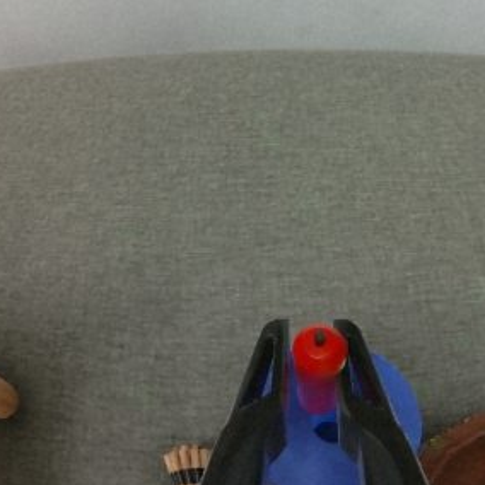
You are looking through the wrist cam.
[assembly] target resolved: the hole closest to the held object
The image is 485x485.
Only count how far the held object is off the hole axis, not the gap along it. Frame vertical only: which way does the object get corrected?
Toward the bottom

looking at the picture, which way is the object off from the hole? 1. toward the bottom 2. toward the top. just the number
2
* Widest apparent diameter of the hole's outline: 44 px
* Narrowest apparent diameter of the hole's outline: 41 px
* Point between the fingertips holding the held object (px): [318, 321]
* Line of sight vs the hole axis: 12°
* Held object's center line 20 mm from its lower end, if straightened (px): [320, 373]
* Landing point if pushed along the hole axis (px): [318, 398]

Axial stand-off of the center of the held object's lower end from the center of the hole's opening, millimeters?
Hard to tell from nearly end-on: about 0 to 5 mm. A look from the side would help.
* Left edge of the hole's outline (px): [311, 421]
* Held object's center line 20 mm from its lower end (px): [319, 372]
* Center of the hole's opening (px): [333, 422]

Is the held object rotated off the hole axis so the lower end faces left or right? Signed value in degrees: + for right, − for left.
1
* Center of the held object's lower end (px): [318, 396]
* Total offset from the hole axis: 7.4 mm
